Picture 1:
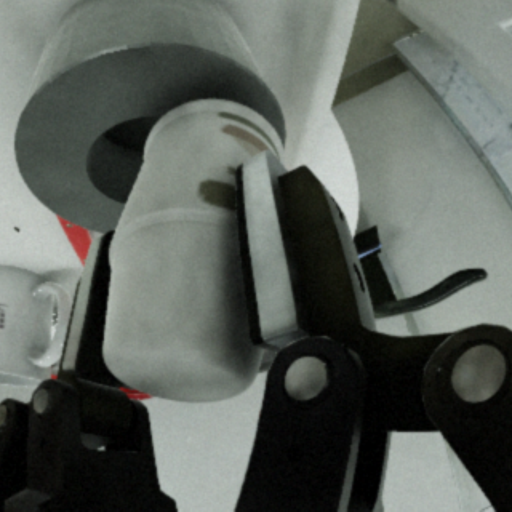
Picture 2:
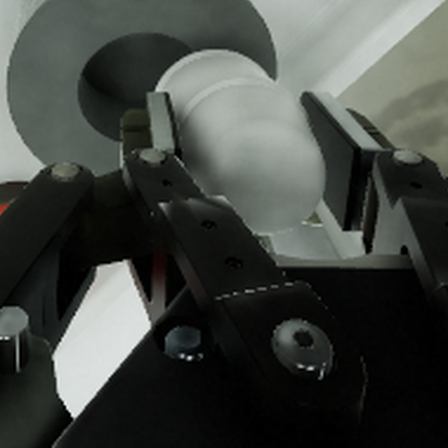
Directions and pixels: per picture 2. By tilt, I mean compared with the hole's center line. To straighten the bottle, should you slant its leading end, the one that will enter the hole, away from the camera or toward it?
toward
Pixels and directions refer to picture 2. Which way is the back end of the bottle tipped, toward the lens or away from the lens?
Toward the lens
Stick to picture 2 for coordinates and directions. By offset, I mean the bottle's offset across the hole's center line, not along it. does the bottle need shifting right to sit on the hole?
no
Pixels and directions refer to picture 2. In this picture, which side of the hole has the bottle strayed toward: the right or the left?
It has strayed toward the right.
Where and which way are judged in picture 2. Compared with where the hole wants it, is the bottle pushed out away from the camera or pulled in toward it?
Pushed out
